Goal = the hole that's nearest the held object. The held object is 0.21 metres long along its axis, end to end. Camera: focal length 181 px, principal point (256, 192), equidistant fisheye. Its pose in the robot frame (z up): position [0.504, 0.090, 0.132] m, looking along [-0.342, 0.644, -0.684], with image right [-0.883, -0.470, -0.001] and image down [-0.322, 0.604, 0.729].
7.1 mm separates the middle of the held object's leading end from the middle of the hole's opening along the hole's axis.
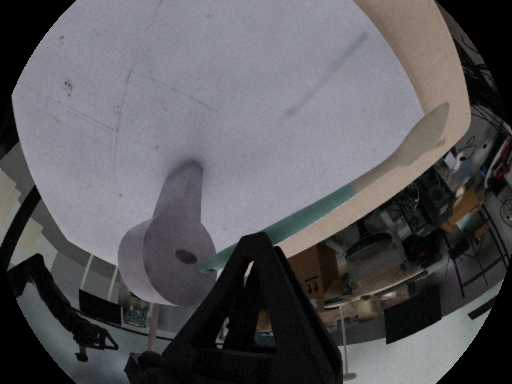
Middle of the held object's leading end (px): (200, 270)
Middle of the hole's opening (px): (186, 257)
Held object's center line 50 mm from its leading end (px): (264, 240)
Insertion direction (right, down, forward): [-0.87, 0.33, 0.36]
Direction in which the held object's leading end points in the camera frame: [-0.85, 0.50, 0.18]
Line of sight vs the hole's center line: 42°
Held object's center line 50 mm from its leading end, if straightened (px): (267, 259)
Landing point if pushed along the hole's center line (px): (193, 271)

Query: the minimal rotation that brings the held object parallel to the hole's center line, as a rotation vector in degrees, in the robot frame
[-12, 8, 0]

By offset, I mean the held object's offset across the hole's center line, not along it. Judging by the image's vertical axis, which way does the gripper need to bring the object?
Up

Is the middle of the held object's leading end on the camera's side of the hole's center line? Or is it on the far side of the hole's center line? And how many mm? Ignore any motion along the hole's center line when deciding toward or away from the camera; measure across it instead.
Far side, 3.6 mm

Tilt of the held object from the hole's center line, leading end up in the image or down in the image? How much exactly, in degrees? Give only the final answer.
Down, 13°

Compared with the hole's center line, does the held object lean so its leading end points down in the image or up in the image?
Down

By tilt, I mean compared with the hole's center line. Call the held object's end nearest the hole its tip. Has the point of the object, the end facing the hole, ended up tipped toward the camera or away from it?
Toward the camera

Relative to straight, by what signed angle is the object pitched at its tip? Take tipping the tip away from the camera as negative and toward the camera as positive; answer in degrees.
+7°

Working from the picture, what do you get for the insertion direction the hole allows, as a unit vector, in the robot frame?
[0.54, 0.84, 0.00]
